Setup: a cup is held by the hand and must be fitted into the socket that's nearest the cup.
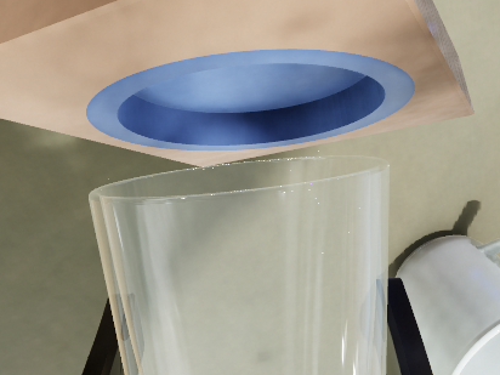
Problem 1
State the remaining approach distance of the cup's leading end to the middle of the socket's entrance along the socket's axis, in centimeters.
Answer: 1.82 cm
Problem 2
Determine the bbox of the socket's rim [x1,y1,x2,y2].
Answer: [117, 63, 385, 145]
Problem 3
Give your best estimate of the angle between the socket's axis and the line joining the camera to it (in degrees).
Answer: 74
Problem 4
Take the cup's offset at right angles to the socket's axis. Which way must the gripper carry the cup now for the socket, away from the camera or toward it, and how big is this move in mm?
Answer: Away from the camera, 8.6 mm.
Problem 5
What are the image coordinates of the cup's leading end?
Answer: (240, 172)
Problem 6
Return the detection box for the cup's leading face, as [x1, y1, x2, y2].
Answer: [88, 155, 389, 198]
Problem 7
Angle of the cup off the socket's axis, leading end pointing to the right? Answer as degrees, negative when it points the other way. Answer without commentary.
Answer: -1
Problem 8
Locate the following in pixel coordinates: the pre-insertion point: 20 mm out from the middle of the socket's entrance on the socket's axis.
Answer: (258, 183)
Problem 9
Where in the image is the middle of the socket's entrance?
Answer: (252, 113)
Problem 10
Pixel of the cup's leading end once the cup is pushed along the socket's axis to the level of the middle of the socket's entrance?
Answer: (236, 105)
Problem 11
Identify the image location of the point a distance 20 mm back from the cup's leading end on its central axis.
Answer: (248, 253)
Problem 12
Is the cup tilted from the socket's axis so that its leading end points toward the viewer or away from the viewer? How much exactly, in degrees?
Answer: 15° toward
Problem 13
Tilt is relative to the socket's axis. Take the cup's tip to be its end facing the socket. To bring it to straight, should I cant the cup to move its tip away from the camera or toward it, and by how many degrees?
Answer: Tip away from the camera, 15°
